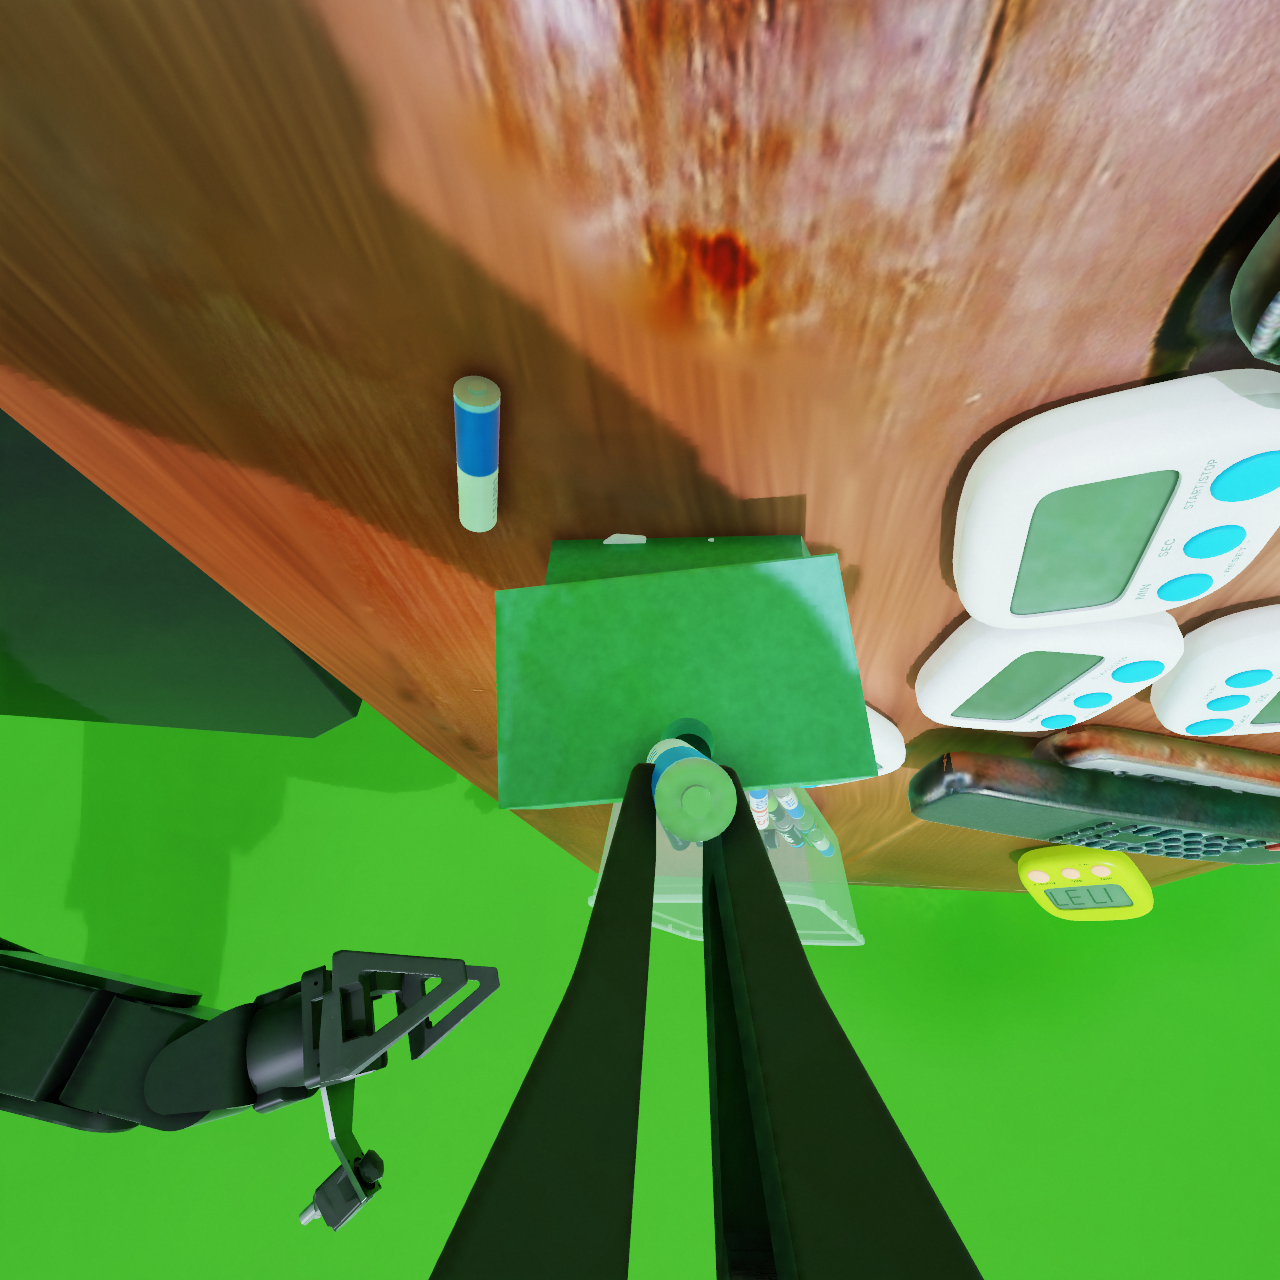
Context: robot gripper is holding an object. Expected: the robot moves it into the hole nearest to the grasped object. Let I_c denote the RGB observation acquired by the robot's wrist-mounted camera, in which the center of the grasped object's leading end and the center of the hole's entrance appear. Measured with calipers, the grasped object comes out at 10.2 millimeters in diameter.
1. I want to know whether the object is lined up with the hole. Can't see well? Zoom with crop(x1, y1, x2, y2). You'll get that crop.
crop(580, 680, 740, 840)
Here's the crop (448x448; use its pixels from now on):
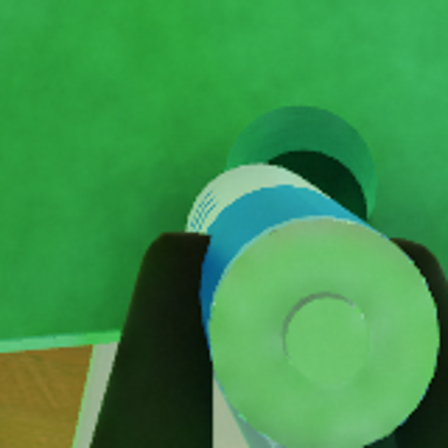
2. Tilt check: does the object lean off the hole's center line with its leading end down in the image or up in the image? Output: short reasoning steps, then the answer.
Leading end at (258,237)
30 mm back along its center line: (296,294)
If it were straight, that would be at (237,198)
The difference has a component of 95.8 px down in the image
At about 19.2 px/mm, that's 95.8 / 19.2 = 5.0 mm
Its tail end leans asin(5.0 / 30) = 10° that way, so its leading end points up in the image
So: up
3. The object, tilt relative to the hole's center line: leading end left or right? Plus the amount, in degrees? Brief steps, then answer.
Leading end at (258,237)
30 mm back along its center line: (296,294)
If it were straight, that would be at (237,198)
The difference has a component of 56.8 px right
At about 18.84 px/mm, that's 56.8 / 18.84 = 3.0 mm
Its tail end leans asin(3.0 / 30) = 6° that way, so its leading end points left
So: left, 6°
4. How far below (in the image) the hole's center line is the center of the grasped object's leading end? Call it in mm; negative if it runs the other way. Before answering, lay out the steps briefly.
Leading end at (258,237), hole at (300,181)
Gap along the axis ≈ 1.8 mm
Pushed straight in, it lands at (259,239)
Its miss has a component of 57.3 px down in the image
Scale that way ≈ 14.16 px/mm
Offset = 57.3 / 14.16 = 4.0 mm
So: 4.0
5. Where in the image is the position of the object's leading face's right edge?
(331,236)
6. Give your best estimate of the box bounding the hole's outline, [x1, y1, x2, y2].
[223, 105, 377, 259]
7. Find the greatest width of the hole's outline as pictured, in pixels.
155 px
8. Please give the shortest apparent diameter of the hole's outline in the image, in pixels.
152 px
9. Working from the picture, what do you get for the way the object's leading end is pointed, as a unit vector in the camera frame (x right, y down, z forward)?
[-0.01, 0.10, 0.99]
